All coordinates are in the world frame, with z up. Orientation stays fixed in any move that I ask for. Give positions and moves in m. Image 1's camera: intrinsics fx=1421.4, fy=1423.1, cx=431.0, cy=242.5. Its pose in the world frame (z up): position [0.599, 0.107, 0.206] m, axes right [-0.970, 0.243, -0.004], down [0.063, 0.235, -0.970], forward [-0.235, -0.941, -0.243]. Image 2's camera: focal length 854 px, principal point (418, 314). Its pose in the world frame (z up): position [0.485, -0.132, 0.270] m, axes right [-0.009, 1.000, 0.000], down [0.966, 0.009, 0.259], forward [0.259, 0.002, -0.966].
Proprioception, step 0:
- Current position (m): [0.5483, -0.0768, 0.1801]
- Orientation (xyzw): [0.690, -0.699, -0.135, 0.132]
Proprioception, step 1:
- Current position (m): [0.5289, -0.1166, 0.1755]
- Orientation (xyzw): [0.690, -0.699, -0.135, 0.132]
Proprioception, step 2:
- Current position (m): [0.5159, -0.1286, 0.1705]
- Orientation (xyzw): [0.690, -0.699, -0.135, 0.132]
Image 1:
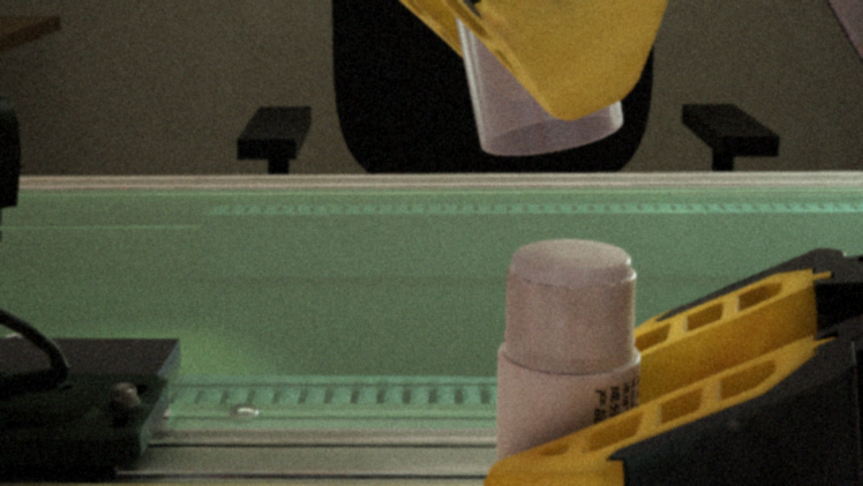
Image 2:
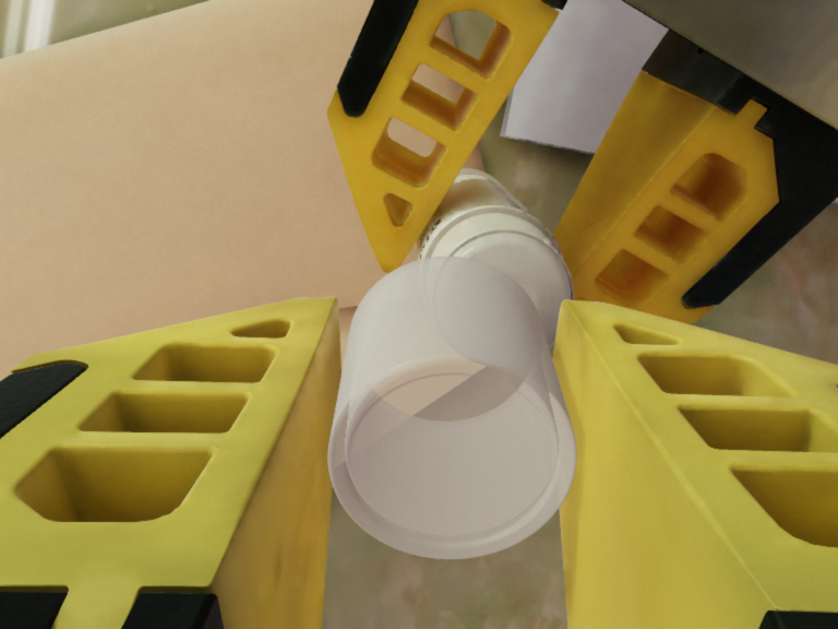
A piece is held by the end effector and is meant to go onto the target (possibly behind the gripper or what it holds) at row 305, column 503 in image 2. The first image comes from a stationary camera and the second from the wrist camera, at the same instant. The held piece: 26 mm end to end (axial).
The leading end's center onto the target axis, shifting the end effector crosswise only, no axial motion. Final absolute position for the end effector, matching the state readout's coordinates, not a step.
[0.5152, -0.1193, 0.1705]
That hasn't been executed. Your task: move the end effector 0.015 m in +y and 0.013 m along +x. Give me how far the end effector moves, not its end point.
[0.0130, 0.0150, 0.0000]
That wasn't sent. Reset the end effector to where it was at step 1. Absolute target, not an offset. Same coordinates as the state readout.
[0.5289, -0.1166, 0.1755]
